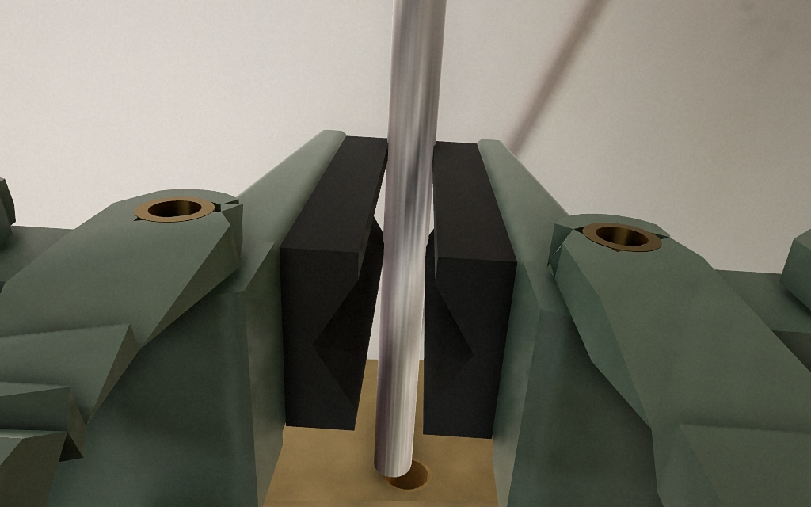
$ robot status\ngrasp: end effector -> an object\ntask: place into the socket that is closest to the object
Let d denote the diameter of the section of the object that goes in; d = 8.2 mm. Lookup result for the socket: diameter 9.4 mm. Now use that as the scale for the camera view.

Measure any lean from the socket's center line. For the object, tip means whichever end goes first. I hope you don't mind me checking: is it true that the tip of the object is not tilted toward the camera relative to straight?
Yes
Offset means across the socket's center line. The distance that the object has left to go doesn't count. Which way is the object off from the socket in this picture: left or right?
left
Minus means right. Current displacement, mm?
3 mm
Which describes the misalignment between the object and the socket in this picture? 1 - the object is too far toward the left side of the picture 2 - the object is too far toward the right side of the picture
1
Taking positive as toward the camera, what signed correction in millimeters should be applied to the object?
+2 mm
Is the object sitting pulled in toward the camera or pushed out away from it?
Pushed out away from the camera, 2 mm.
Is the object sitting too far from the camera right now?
Yes
